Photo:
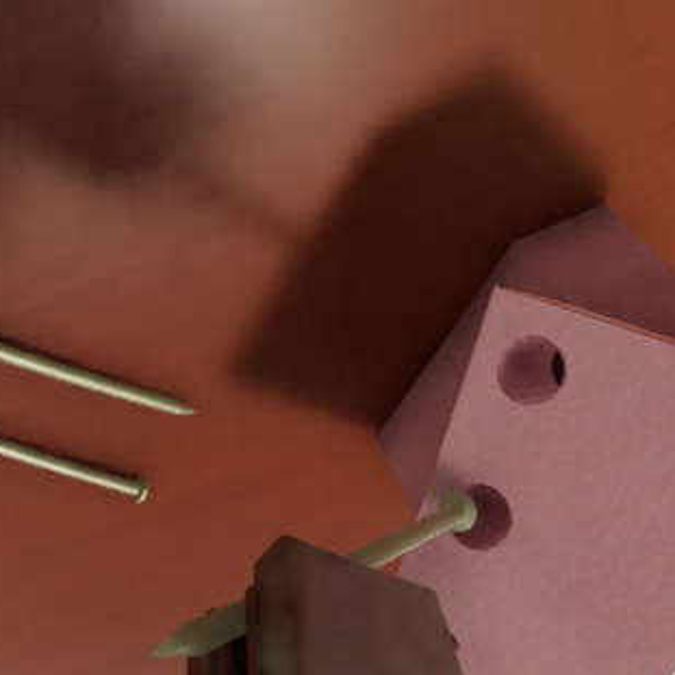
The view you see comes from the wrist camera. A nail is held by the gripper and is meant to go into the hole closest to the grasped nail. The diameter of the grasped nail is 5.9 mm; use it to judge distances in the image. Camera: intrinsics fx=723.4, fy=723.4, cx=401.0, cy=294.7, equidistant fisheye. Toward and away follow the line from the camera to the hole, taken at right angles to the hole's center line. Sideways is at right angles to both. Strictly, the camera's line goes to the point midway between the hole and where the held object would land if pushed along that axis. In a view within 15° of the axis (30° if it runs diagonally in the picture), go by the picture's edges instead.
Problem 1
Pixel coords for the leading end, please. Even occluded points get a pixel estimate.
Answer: (458, 510)
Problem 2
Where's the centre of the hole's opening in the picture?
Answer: (478, 517)
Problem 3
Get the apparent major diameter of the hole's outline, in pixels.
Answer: 69 px
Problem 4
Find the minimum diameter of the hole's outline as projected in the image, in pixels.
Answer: 63 px
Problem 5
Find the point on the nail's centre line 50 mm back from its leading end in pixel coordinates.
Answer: (230, 621)
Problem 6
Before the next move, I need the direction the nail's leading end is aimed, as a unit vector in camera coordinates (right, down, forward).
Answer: [0.46, 0.06, 0.88]
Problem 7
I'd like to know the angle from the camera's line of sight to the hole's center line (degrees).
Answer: 24.5 degrees
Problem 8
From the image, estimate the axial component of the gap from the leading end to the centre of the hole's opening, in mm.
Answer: 0.8 mm
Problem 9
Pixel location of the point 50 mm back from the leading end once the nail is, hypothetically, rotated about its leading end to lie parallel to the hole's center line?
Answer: (230, 611)
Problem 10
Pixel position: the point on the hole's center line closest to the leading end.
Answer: (476, 518)
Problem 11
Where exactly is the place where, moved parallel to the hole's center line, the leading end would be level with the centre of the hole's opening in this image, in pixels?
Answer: (460, 509)
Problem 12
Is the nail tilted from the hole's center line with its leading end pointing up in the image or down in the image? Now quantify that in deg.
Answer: Up, 0.9 degrees
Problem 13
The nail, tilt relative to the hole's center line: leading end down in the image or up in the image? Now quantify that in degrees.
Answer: Up, 0.9 degrees
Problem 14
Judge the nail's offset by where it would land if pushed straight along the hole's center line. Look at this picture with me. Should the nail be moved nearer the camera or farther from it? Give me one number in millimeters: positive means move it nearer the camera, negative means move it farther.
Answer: +2.0 mm
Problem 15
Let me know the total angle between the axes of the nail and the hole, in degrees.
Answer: 1.2 degrees
